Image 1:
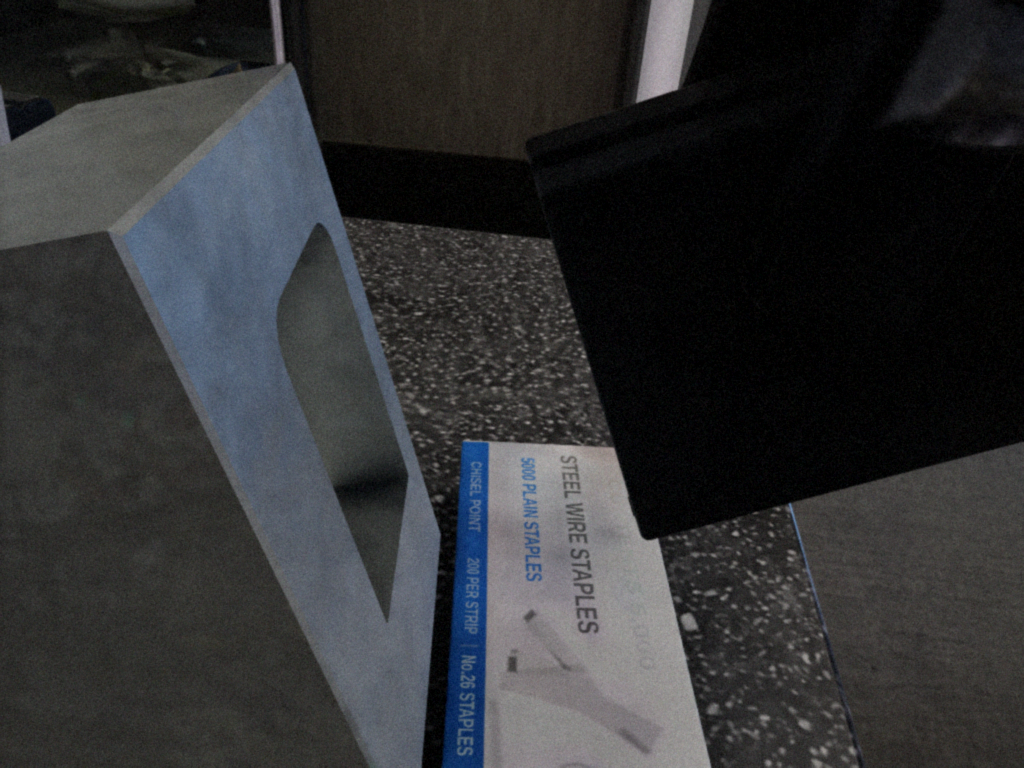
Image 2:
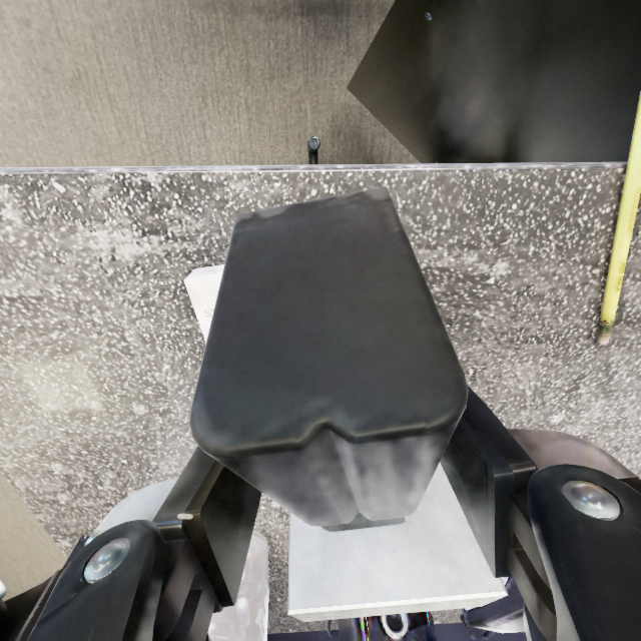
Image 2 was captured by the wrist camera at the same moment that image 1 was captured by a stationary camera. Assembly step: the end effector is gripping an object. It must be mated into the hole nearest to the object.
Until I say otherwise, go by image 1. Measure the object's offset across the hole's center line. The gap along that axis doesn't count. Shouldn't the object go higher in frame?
No
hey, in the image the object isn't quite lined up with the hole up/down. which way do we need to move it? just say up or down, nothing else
down
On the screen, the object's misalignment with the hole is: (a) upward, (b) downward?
(a) upward
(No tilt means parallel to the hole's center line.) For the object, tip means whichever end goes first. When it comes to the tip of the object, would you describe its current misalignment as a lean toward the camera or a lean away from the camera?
Away
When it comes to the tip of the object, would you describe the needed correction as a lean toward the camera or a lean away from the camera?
Toward
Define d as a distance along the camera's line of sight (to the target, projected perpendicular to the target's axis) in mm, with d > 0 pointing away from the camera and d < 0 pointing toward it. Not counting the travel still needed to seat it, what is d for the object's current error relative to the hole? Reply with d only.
-2
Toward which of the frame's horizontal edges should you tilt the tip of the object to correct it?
Toward the top edge
